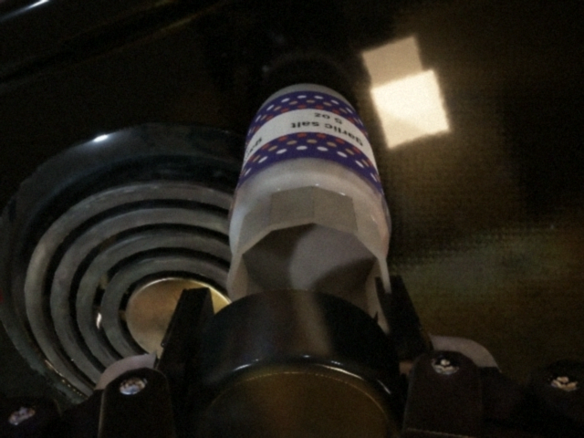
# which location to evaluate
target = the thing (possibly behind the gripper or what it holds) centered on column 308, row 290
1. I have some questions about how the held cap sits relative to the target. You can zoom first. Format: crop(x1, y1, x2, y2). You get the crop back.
crop(100, 88, 450, 438)
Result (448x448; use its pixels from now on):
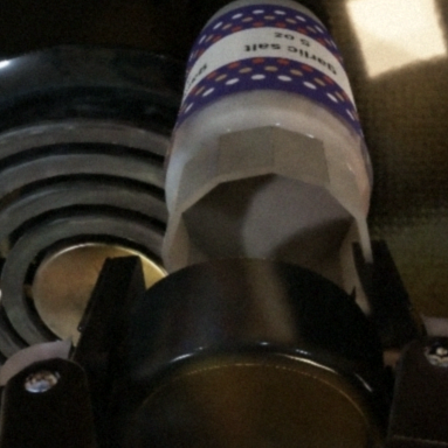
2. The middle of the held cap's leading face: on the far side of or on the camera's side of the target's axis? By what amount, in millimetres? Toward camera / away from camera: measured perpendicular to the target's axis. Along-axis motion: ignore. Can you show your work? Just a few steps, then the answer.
Leading end at (246, 348), target at (267, 258)
Gap along the axis ≈ 10.9 mm
Pushed straight on, it lands at (247, 309)
Its miss has a component of 51.1 px away from the camera
Scale that way ≈ 4.22 px/mm
Offset = 51.1 / 4.22 = 12.1 mm
=> 12.1 mm to the far side
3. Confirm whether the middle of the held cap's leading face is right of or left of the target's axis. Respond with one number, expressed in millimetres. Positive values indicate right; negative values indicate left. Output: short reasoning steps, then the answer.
Leading end at (246, 348), target at (267, 258)
Gap along the axis ≈ 10.9 mm
Pushed straight on, it lands at (247, 309)
Its miss has a component of 19.6 px left
Scale that way ≈ 5.27 px/mm
Offset = 19.6 / 5.27 = 3.7 mm
=> -3.7
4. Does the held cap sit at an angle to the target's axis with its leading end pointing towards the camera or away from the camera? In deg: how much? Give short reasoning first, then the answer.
Leading end at (246, 348)
10 mm back along its center line: (247, 393)
If it were straight, that would be at (245, 390)
The difference has a component of 2.5 px away from the camera
At about 4.34 px/mm, that's 2.5 / 4.34 = 0.6 mm
Its rear end leans asin(0.6 / 10) = 3° that way, so its leading end points towards the camera
=> 3° towards
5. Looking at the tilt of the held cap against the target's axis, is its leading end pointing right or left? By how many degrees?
2° left
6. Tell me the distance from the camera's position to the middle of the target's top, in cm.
13.0 cm
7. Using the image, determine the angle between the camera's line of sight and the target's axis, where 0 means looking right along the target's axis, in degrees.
36
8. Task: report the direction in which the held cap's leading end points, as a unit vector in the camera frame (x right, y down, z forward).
[-0.02, -0.52, 0.85]
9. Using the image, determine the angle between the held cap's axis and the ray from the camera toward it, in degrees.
46
